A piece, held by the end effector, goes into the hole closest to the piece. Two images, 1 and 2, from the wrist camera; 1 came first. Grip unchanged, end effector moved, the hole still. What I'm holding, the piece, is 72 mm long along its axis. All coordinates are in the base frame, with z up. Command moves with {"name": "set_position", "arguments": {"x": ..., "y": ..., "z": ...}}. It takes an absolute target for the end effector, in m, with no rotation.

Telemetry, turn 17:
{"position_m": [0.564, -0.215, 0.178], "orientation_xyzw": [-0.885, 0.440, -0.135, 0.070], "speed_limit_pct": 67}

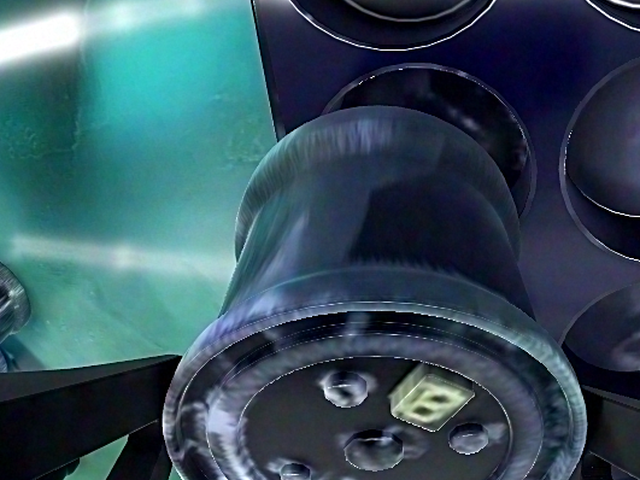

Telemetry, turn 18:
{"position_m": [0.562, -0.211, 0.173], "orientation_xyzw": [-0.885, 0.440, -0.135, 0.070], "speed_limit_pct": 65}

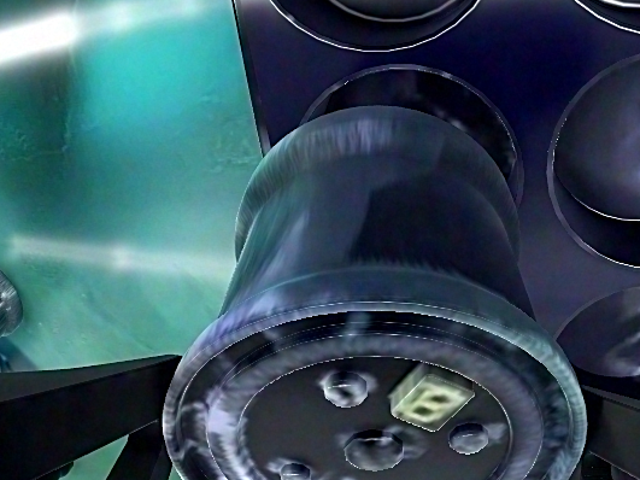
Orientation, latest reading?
[-0.885, 0.440, -0.135, 0.070]

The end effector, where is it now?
[0.562, -0.211, 0.173]

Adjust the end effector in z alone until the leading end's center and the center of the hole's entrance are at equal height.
{"name": "set_position", "arguments": {"x": 0.562, "y": -0.211, "z": 0.128}}

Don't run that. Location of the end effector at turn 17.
[0.564, -0.215, 0.178]
